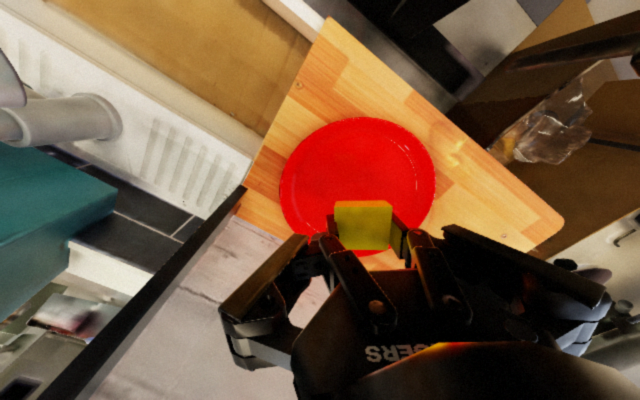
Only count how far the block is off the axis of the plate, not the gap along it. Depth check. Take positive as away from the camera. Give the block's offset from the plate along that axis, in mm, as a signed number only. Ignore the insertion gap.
-14.4

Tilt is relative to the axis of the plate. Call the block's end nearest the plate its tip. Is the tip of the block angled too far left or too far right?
Too far right
